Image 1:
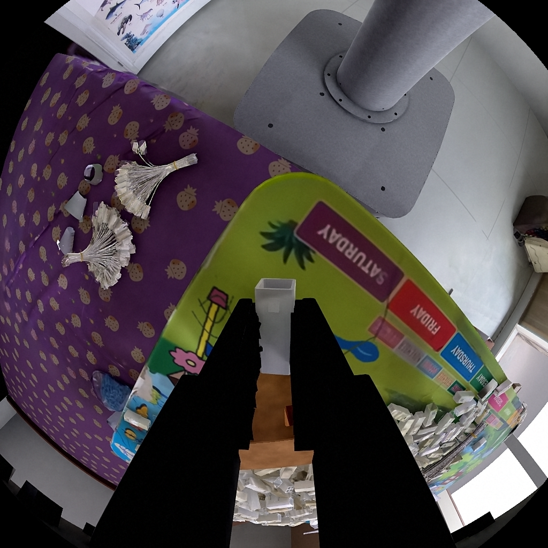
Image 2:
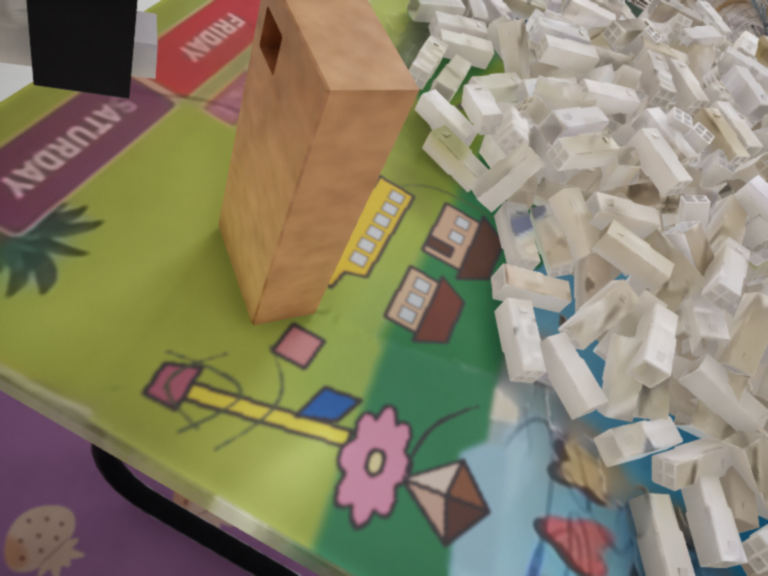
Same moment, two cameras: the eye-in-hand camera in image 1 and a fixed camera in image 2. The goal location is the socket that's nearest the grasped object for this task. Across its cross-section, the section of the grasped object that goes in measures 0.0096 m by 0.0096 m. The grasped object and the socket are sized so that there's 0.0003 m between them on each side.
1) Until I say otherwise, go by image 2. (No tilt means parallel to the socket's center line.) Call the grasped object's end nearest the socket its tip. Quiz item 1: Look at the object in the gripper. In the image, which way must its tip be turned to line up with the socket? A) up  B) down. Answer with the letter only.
A
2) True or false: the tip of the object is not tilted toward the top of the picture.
True
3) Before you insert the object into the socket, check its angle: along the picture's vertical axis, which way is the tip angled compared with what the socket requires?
Down
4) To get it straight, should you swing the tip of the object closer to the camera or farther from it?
farther
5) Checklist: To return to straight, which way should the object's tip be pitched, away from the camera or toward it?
The tip should be pitched 8° away from the camera.
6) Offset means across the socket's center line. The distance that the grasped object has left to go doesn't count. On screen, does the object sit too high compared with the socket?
No
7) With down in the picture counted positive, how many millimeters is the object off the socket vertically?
1.7 mm
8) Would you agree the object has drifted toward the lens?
Yes
